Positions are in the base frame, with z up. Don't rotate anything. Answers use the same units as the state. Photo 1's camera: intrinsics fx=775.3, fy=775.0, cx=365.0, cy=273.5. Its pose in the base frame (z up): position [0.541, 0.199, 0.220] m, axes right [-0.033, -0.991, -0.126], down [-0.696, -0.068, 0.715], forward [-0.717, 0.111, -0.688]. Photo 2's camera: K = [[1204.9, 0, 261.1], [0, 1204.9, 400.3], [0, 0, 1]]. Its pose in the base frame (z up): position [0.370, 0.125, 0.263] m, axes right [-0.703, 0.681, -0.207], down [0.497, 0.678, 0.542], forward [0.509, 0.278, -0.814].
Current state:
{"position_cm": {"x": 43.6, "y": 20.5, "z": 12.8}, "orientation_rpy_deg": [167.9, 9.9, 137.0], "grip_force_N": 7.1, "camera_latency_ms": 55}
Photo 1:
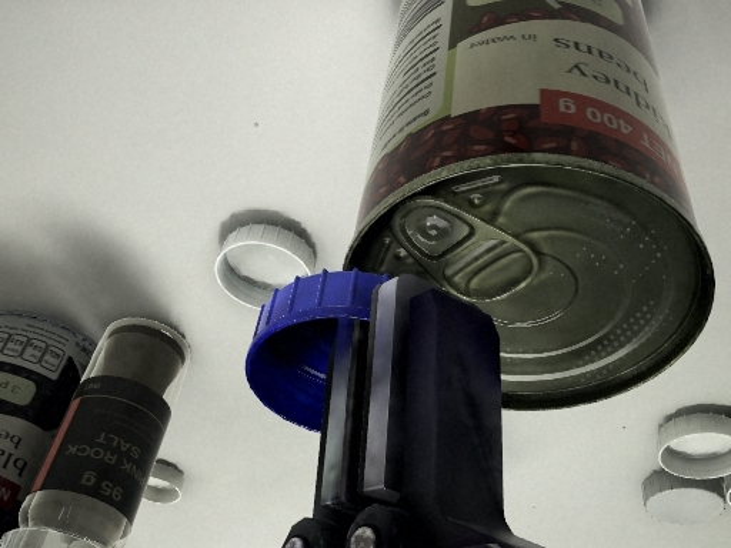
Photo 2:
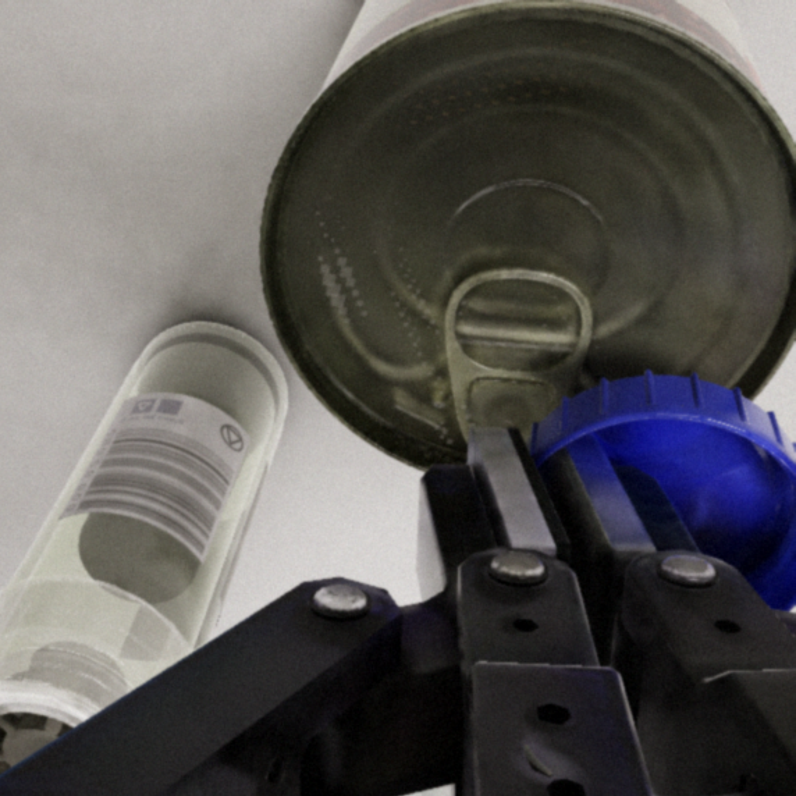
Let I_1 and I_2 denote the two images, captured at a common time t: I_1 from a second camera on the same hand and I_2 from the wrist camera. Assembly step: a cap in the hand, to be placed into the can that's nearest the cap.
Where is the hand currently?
{"x": 43.6, "y": 20.5, "z": 12.8}

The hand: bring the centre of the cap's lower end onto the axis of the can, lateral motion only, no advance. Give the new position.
{"x": 43.4, "y": 17.3, "z": 12.8}
